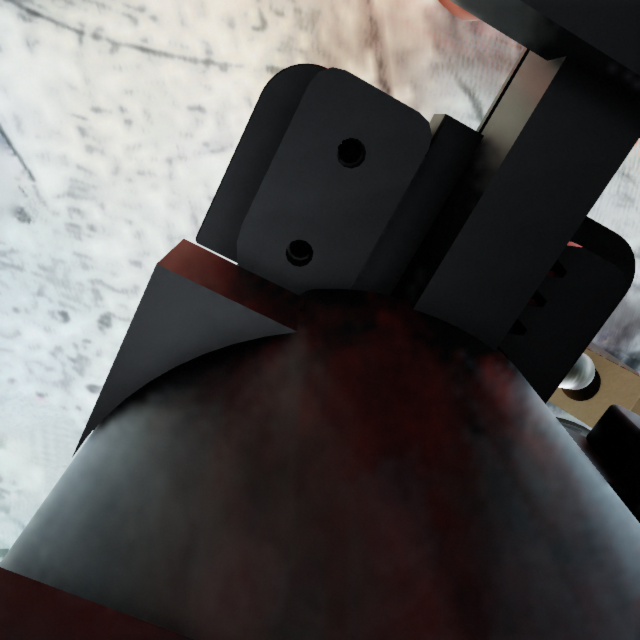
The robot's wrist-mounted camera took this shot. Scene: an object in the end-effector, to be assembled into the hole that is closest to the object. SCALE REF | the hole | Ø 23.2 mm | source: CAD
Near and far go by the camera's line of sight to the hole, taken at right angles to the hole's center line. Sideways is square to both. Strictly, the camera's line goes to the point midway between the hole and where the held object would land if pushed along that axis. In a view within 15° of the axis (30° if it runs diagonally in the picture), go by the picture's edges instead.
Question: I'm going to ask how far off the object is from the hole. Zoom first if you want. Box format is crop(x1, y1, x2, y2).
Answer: crop(500, 330, 620, 450)
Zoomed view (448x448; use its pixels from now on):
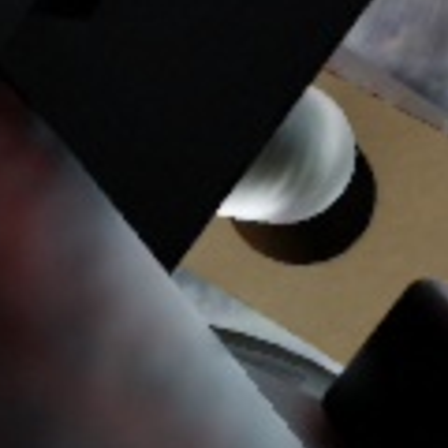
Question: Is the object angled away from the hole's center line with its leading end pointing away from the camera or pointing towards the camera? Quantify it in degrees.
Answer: away, 6°
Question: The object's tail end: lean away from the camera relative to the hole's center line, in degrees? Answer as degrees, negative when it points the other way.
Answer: -6
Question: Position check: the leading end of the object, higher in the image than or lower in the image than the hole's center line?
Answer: higher
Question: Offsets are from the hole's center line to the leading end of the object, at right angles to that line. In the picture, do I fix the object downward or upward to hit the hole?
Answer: Fix it downward in the picture.
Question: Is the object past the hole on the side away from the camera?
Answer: No
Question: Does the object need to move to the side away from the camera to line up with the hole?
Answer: Yes
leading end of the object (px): (278, 150)
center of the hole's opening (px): (298, 192)
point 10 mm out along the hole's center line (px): (275, 181)
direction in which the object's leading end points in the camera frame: [0.64, 0.14, 0.76]
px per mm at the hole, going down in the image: 6.3
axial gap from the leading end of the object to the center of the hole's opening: 0.022 m
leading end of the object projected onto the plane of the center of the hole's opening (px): (328, 175)
